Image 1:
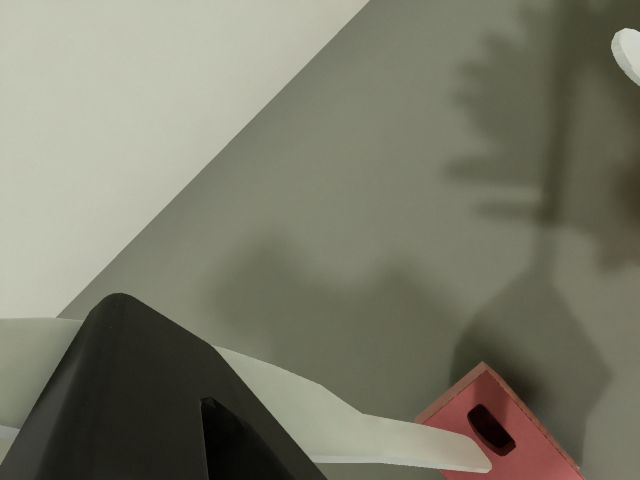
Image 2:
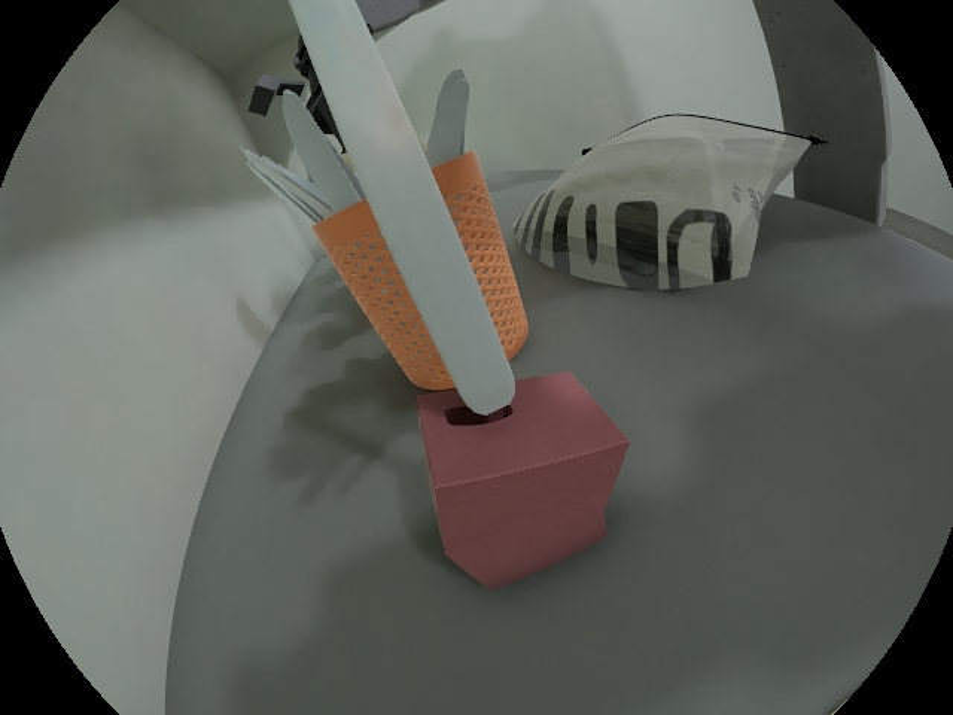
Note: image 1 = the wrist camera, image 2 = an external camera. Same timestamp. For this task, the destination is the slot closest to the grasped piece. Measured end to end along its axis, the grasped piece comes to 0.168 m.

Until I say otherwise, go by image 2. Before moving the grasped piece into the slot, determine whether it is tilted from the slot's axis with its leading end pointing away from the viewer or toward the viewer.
Away
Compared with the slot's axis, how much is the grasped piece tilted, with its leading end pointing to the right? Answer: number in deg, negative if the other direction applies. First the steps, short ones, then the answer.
Leading end at (496, 406)
50 mm back along its center line: (395, 174)
If it were straight, that would be at (500, 153)
The difference has a component of 102.0 px to the left
At about 6.4 px/mm, that's 102.0 / 6.4 = 15.9 mm
Its rear end leans asin(15.9 / 50) = 19° that way, so its leading end points to the right
Final answer: 19
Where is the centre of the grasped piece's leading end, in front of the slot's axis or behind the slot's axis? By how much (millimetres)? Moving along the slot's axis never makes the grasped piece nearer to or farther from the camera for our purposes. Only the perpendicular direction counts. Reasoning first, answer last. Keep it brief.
Leading end at (496, 406), slot at (479, 413)
Gap along the axis ≈ 6.2 mm
Pushed straight in, it lands at (495, 428)
Its miss has a component of 14.0 px toward the viewer
Scale that way ≈ 2.77 px/mm
Offset = 14.0 / 2.77 = 5.1 mm
Final answer: In front, 5.1 mm
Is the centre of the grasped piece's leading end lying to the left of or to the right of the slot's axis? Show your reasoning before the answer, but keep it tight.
Leading end at (496, 406), slot at (479, 413)
Gap along the axis ≈ 6.2 mm
Pushed straight in, it lands at (495, 428)
Its miss has a component of 15.8 px to the right
Scale that way ≈ 4.32 px/mm
Offset = 15.8 / 4.32 = 3.7 mm
Final answer: Right
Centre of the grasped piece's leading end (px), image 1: (480, 454)
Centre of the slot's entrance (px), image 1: (489, 431)
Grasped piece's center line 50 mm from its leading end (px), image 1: (432, 446)
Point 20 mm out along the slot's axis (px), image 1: (493, 447)
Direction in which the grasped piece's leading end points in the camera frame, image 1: [0.43, 0.33, 0.84]
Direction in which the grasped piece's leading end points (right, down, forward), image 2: [0.33, 0.77, 0.55]
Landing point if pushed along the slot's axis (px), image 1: (479, 449)
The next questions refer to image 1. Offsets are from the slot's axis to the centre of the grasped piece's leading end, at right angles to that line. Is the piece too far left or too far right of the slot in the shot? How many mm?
Left, 3.1 mm
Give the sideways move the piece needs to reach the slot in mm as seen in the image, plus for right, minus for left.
+3.1 mm
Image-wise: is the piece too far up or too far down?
Too far down
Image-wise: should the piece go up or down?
Up
